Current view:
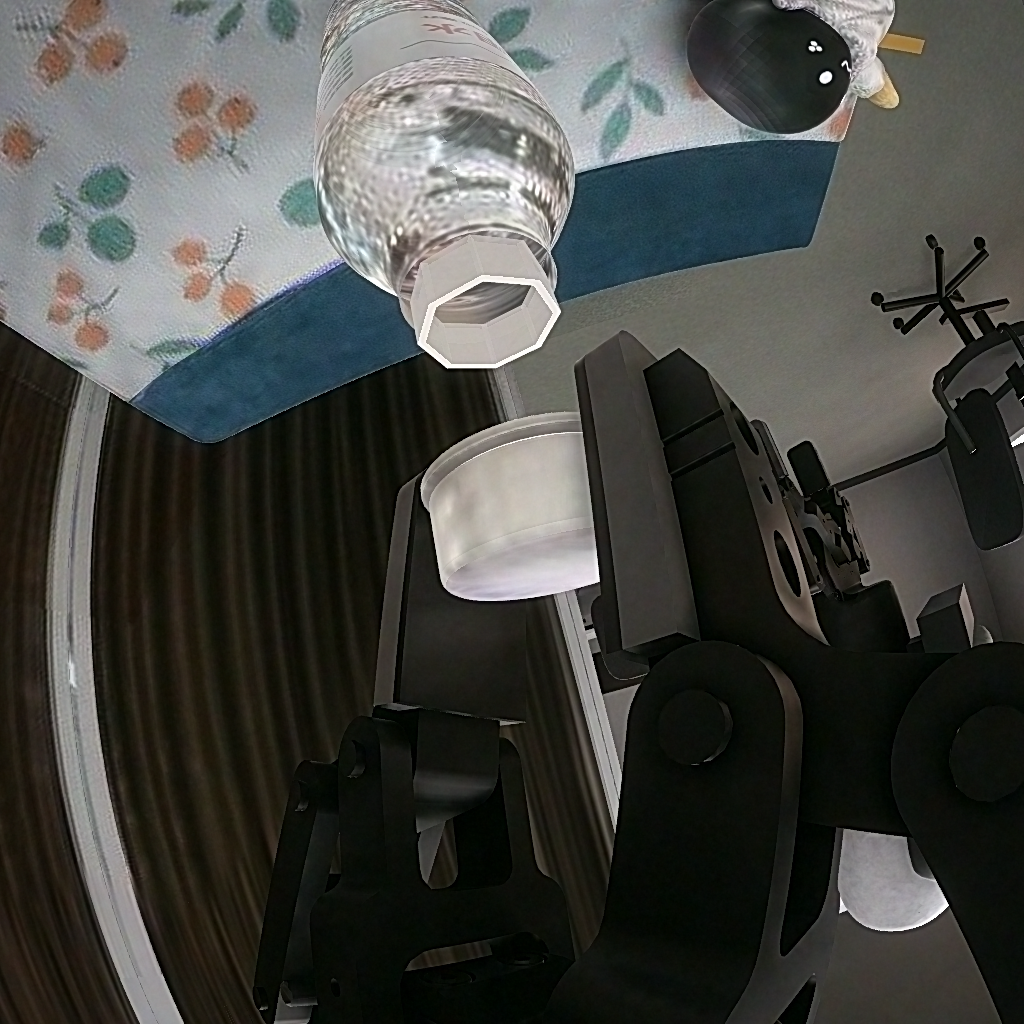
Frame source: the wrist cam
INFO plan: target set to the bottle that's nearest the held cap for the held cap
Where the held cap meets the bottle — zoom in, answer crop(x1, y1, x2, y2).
crop(300, 80, 770, 550)
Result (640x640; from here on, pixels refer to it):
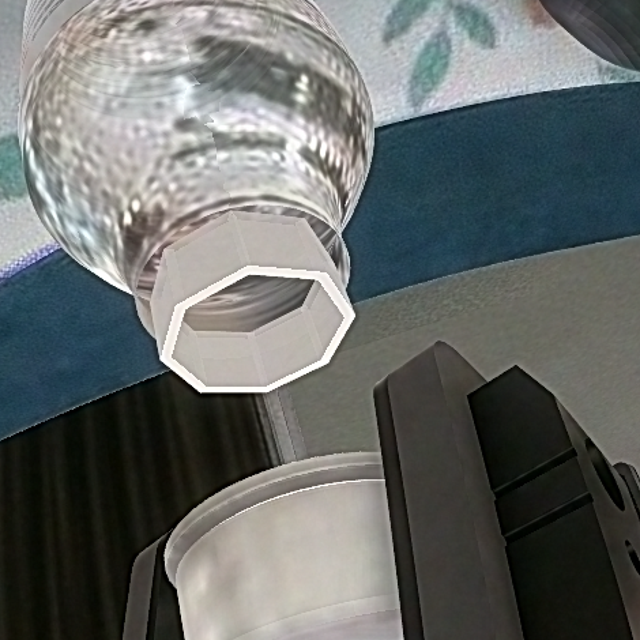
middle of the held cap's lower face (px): (319, 537)
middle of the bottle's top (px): (258, 336)
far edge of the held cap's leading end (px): (334, 590)
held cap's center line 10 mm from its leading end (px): (341, 630)
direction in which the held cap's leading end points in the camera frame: [-0.19, -0.91, 0.36]
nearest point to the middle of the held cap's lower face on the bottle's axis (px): (322, 556)
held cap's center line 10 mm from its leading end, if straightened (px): (346, 630)
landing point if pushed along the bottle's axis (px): (252, 310)
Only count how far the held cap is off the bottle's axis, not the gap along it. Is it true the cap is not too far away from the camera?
Yes
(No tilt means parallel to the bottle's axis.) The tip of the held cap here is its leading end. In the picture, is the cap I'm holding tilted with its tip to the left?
No
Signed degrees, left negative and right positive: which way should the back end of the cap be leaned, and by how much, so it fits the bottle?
+3°
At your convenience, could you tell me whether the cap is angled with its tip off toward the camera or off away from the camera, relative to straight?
Away
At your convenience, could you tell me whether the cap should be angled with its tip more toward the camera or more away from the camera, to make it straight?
Toward
